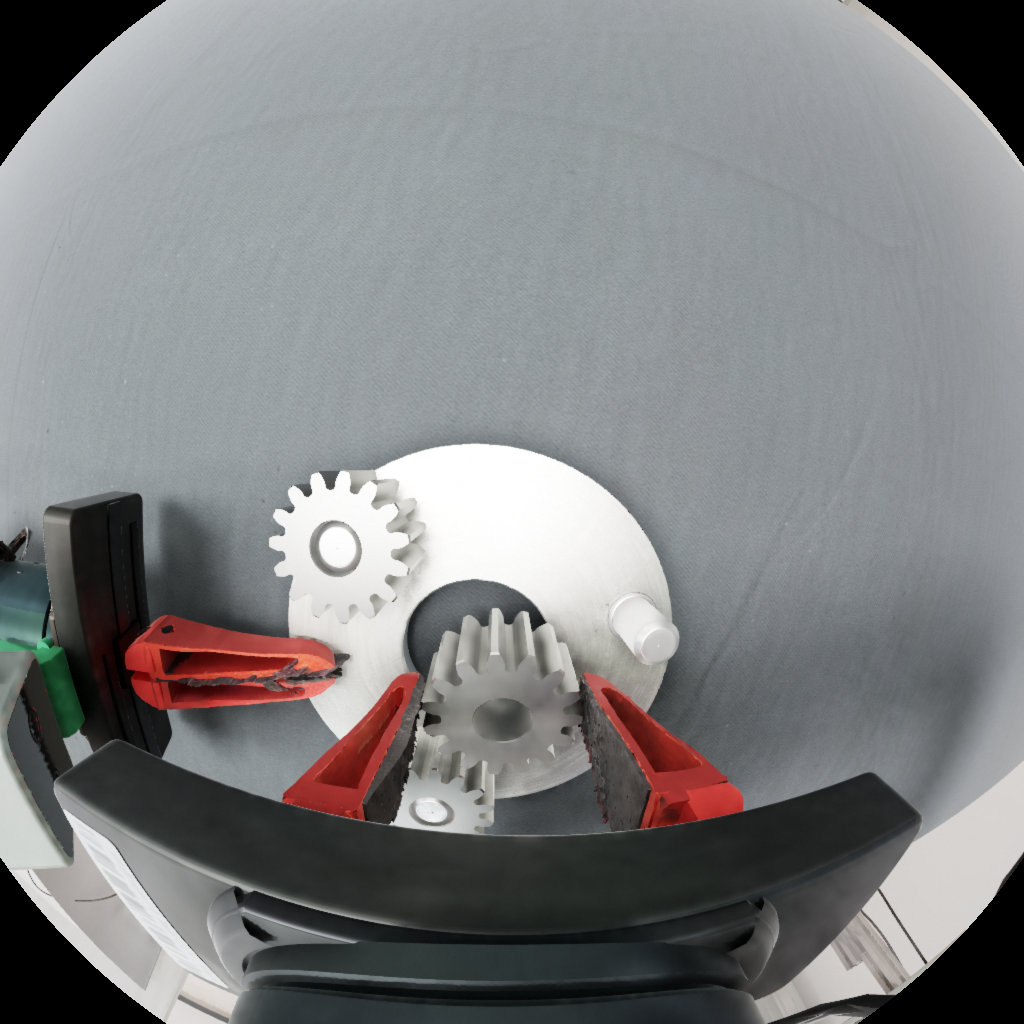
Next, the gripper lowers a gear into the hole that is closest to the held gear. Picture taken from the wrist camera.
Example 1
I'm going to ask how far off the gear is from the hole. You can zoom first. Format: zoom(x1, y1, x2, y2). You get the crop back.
zoom(340, 520, 650, 830)
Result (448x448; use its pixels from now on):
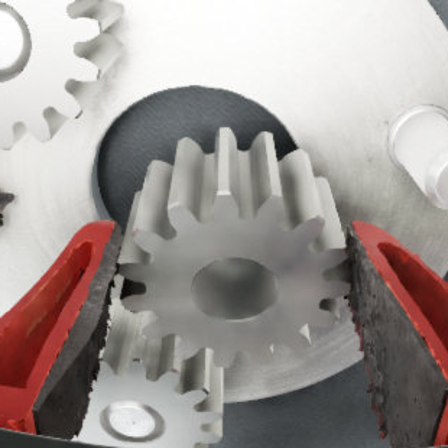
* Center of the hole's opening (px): (197, 191)
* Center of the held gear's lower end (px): (233, 215)
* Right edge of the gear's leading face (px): (332, 216)
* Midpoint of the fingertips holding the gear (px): (235, 224)
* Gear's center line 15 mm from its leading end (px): (234, 256)
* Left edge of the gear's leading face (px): (133, 210)
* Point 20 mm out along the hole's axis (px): (193, 231)

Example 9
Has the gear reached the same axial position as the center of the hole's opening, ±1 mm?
No
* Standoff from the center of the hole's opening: 12.8 mm
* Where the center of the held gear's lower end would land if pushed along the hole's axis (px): (232, 191)
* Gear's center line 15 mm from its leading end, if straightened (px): (234, 249)

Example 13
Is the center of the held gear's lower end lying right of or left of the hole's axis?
Right

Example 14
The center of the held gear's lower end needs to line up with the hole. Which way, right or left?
Left

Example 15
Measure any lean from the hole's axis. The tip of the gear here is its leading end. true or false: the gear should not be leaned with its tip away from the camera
false
